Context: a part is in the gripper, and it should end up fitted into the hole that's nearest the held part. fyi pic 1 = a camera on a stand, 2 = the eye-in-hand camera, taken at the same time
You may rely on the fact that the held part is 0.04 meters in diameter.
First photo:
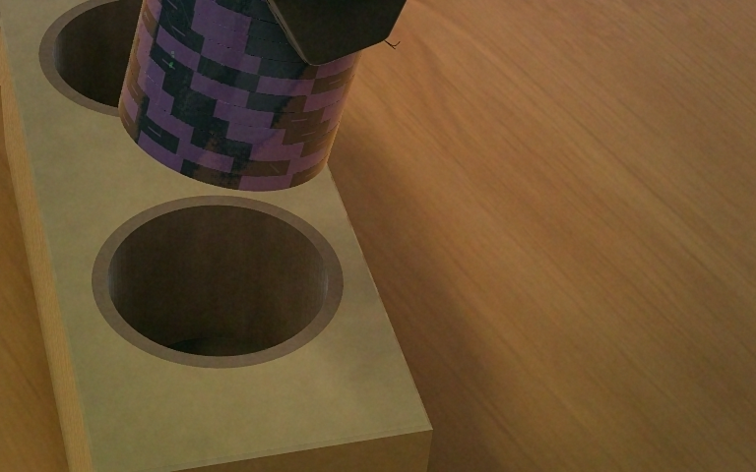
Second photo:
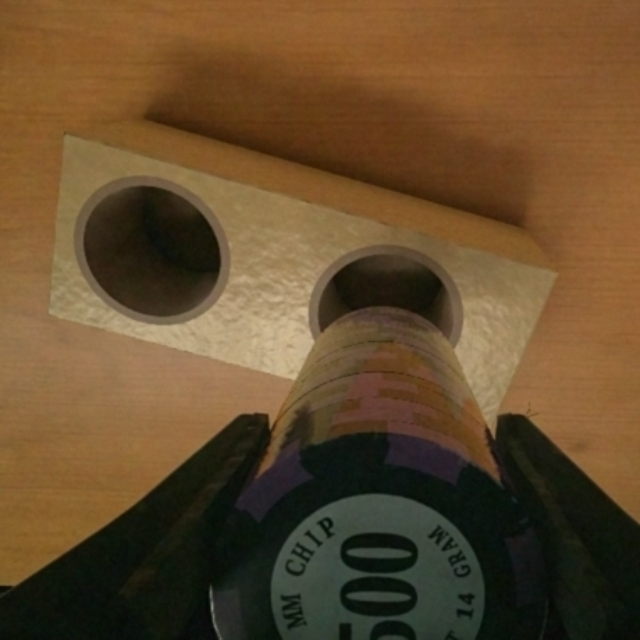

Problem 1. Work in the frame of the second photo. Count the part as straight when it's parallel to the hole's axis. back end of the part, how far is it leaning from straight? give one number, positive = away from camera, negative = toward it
-13°
